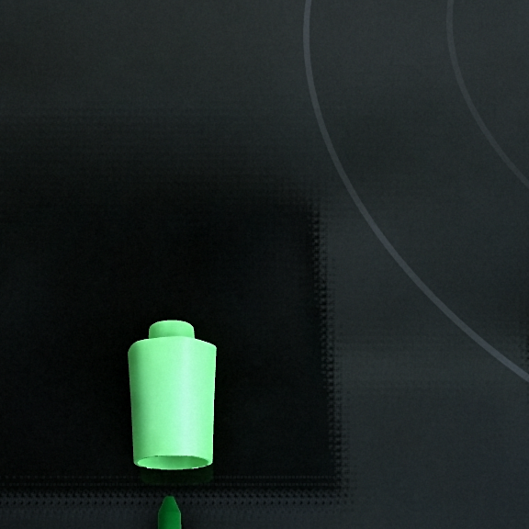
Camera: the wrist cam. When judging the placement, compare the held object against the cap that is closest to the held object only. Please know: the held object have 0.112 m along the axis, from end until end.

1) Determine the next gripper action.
It's lined up and straight, so push it straight in.
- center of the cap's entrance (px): (173, 462)
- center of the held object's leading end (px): (169, 496)
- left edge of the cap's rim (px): (137, 462)
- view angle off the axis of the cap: 80°
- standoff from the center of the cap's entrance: 6.6 mm
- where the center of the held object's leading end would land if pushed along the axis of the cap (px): (169, 460)
